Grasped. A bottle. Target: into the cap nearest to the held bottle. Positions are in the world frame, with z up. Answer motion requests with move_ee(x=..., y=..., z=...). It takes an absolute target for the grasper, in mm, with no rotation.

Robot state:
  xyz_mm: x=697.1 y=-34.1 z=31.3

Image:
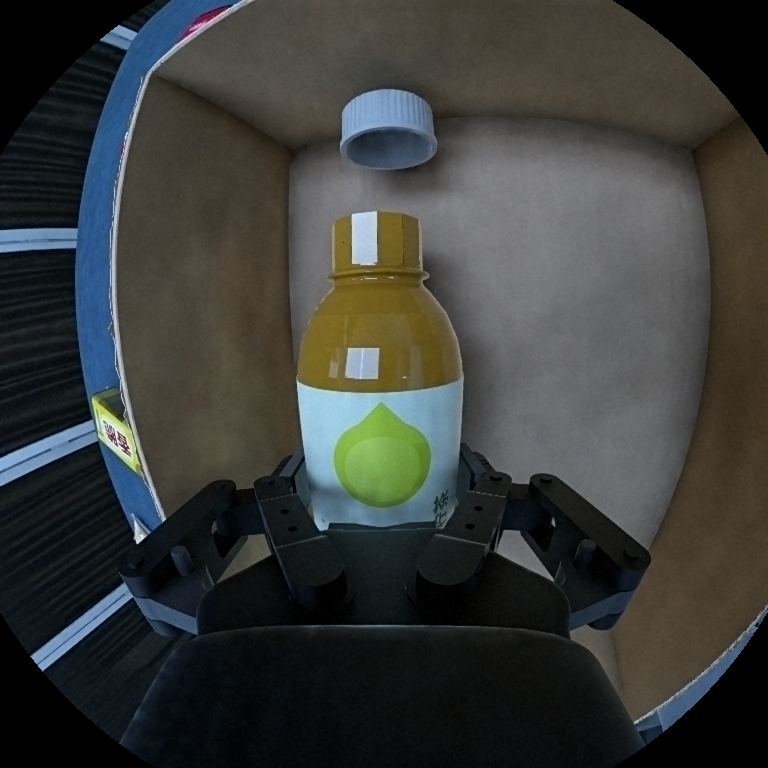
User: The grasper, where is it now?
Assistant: x=697.1 y=-34.1 z=31.3
